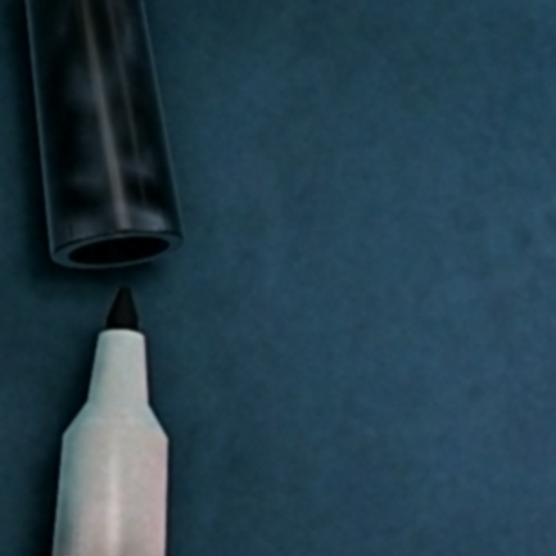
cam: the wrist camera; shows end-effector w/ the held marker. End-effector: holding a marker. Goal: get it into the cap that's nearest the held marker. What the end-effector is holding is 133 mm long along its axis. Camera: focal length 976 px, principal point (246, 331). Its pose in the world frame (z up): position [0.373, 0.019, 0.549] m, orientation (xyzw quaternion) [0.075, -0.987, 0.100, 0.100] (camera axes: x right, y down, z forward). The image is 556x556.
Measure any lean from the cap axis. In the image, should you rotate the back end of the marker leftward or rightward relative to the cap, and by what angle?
Rightward, 10°
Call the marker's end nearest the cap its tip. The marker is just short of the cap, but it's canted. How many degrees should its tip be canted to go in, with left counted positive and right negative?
+10°
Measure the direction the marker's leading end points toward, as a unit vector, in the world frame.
[0.09, -0.99, -0.14]
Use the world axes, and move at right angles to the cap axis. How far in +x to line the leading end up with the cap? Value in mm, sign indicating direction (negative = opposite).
-0.3
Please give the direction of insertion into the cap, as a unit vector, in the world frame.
[0.28, -0.96, 0.00]
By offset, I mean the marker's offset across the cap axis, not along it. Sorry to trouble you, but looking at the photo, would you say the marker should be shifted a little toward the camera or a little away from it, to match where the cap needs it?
away
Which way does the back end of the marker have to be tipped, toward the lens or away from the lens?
Away from the lens
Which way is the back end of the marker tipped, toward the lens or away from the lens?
Toward the lens
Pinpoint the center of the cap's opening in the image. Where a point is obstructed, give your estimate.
(119, 251)
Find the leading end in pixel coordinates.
(124, 289)
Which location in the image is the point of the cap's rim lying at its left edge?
(67, 257)
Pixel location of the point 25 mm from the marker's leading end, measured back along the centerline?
(112, 500)
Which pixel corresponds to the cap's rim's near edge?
(117, 237)
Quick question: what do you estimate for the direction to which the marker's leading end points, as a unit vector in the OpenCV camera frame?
[0.01, -0.94, 0.33]
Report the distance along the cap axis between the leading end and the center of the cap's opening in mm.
5.3 mm
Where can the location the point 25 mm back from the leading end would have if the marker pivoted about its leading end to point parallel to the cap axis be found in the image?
(153, 500)
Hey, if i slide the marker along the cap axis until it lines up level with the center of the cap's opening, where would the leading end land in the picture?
(118, 246)
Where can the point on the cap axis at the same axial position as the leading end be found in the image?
(125, 293)
